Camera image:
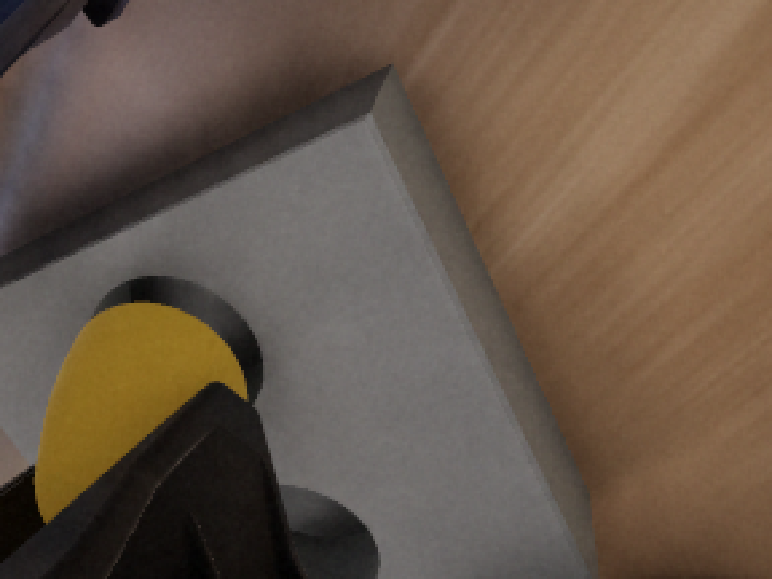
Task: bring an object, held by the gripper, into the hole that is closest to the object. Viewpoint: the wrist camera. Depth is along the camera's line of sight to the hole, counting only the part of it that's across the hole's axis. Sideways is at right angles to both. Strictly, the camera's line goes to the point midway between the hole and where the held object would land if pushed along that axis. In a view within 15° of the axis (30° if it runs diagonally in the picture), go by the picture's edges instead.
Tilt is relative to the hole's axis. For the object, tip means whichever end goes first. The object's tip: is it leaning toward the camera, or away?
away
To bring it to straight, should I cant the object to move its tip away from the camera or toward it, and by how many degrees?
Tip toward the camera, 5°
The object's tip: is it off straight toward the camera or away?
Away, by 5°.
